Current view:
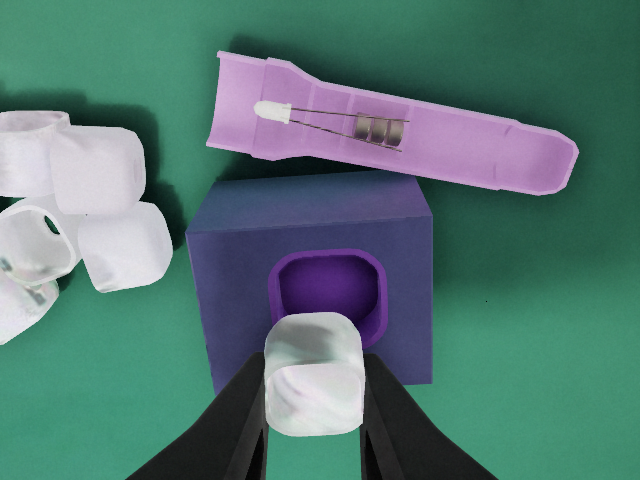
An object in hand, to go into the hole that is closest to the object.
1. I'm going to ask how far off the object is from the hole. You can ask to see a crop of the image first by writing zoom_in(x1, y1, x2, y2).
zoom_in(200, 190, 460, 450)
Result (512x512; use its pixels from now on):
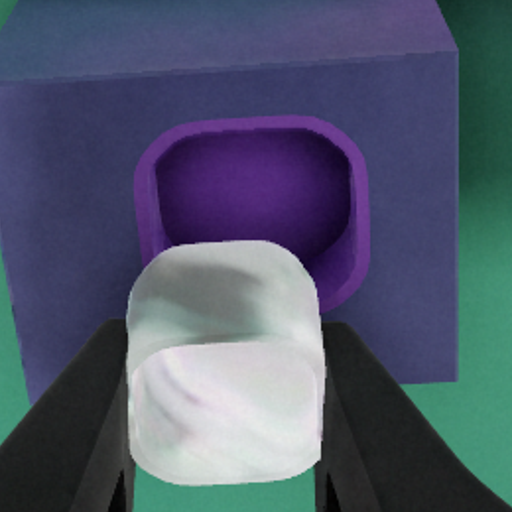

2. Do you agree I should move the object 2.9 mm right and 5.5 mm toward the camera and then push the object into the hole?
No. Swing the object's tail end 7° toward the camera, pivoting on its leading end. Then make that move, and slide it straight in.

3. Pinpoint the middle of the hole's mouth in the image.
[253, 222]

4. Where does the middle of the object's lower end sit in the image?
[226, 298]

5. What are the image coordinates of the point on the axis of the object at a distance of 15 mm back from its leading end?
[225, 401]

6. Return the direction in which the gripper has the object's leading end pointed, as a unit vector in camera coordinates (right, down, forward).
[0.00, -0.51, 0.86]

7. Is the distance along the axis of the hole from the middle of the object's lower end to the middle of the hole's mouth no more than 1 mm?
No

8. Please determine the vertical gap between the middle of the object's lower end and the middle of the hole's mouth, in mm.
6.8 mm

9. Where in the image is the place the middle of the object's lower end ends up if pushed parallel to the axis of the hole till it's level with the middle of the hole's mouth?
[227, 264]
